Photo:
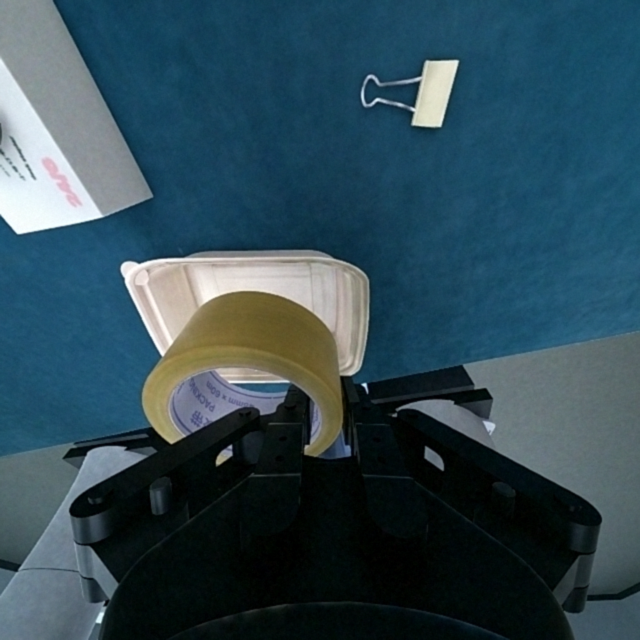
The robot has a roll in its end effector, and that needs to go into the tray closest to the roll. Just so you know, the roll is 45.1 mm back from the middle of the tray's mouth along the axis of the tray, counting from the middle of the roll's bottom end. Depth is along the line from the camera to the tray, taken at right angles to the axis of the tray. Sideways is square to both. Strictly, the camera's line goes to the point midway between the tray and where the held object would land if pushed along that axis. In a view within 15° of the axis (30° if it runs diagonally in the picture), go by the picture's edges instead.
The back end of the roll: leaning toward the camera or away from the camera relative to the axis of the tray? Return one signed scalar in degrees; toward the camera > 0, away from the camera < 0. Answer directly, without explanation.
1
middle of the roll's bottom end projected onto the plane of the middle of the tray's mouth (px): (273, 317)
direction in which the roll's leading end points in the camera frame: [0.00, -0.56, 0.83]
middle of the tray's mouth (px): (257, 330)
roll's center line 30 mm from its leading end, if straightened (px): (253, 391)
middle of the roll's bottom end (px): (262, 355)

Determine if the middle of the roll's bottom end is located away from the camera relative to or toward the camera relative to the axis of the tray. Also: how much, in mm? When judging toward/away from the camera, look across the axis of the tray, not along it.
toward, 18.3 mm

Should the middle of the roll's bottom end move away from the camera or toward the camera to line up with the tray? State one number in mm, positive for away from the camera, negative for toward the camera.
18.3
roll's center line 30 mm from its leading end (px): (253, 390)

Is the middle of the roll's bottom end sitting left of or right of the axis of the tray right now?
right
